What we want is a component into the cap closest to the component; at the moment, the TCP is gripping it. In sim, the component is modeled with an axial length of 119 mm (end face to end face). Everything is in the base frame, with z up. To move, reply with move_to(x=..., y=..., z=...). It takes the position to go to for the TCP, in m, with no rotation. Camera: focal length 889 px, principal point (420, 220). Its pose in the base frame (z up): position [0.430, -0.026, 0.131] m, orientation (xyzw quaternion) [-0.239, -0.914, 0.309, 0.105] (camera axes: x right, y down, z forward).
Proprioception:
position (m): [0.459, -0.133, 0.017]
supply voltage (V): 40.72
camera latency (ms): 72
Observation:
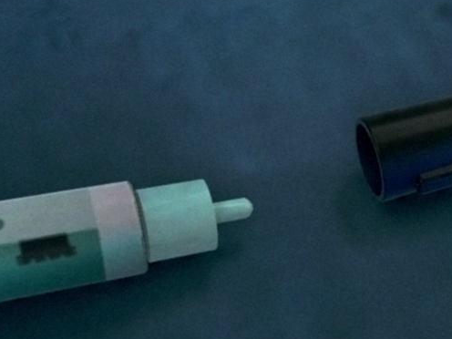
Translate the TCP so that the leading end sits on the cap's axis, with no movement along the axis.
move_to(x=0.459, y=-0.135, z=0.019)
